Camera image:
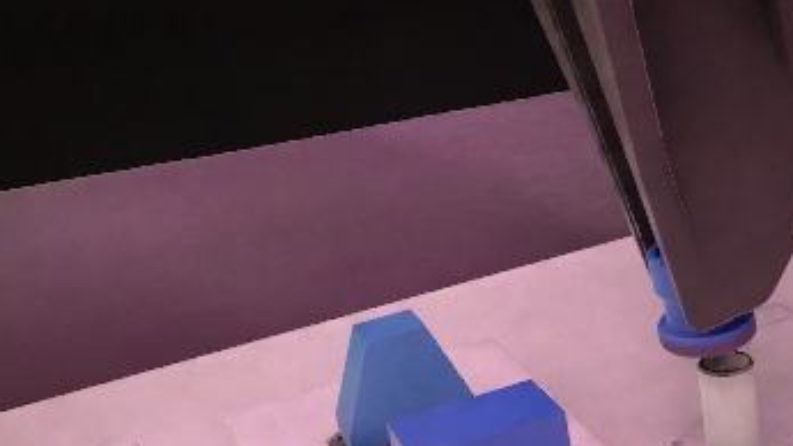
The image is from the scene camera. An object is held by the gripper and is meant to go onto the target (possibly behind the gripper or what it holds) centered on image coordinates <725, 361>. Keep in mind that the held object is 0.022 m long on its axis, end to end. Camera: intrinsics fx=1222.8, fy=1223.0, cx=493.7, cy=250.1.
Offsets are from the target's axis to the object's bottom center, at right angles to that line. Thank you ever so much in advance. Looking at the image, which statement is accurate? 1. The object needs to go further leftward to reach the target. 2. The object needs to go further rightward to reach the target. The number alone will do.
2
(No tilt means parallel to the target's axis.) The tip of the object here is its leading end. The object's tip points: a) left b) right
b
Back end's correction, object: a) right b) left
a
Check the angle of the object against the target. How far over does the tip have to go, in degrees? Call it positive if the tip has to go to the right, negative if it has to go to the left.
-4.1°
